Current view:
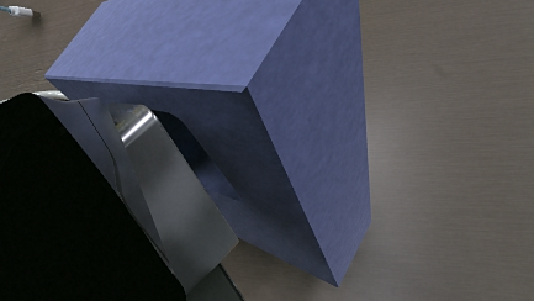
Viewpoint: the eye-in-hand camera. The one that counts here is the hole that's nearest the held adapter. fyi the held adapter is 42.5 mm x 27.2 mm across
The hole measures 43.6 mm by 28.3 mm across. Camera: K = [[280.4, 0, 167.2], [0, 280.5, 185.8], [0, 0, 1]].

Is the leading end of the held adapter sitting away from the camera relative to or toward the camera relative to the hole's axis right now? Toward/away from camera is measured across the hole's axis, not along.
Toward
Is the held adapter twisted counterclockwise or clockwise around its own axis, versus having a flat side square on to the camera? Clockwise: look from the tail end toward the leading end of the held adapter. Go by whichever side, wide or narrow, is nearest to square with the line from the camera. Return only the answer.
Clockwise
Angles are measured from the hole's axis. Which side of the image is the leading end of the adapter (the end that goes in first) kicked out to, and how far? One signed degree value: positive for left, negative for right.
-14°
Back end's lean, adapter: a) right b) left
b
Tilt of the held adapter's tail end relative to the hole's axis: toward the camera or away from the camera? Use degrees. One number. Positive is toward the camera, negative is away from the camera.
+1
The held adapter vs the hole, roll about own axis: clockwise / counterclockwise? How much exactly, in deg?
Counterclockwise, 13 degrees
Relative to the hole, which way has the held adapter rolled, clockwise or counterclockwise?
Counterclockwise
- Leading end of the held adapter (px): [175, 171]
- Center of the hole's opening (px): [181, 156]
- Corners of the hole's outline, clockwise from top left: [108, 102], [176, 113], [246, 204], [184, 179]
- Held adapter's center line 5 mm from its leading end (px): [161, 185]
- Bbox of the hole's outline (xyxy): [108, 102, 246, 204]
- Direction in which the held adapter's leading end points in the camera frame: [0.72, -0.67, 0.17]
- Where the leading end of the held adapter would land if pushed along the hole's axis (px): [191, 148]
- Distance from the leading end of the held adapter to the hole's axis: 11.6 mm
